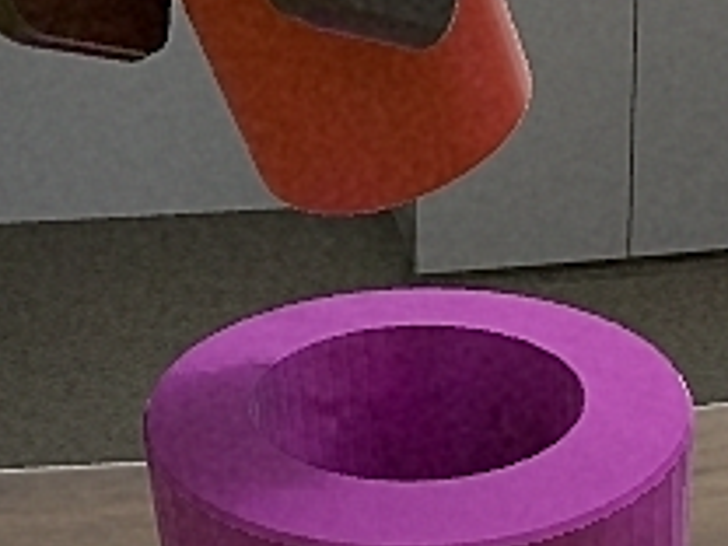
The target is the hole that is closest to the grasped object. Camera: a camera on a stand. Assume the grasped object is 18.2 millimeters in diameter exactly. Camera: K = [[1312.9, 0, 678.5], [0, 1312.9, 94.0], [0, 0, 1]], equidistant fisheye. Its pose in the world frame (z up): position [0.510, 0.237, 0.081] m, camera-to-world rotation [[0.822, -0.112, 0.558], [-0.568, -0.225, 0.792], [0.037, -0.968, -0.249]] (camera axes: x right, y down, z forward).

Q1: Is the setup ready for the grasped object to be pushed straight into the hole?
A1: No. Swing the grasped object's upper end 18° right and 16° away from the camera, pivoting on its bottom. Then slide it straight in.
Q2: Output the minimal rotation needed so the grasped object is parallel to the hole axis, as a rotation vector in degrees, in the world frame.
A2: [-8, 23, 0]
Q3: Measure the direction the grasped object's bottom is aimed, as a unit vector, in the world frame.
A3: [0.38, 0.13, -0.91]
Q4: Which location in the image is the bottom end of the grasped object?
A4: (395, 125)
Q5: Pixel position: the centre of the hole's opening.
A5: (416, 394)
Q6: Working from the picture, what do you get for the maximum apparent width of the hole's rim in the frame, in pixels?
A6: 336 px
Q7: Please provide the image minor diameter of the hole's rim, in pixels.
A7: 156 px
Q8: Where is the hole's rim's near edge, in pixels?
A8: (422, 481)
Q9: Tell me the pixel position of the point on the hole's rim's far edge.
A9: (413, 324)
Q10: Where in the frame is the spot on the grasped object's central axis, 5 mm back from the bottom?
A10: (369, 59)
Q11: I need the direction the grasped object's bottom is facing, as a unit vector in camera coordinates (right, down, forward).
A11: [0.21, 0.81, 0.55]
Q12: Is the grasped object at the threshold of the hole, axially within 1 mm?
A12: No
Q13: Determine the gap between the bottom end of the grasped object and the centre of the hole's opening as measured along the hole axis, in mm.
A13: 19 mm
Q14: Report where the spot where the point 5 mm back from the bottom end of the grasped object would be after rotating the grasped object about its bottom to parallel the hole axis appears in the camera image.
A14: (394, 47)
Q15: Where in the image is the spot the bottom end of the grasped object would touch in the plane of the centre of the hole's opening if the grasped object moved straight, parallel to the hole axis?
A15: (405, 394)
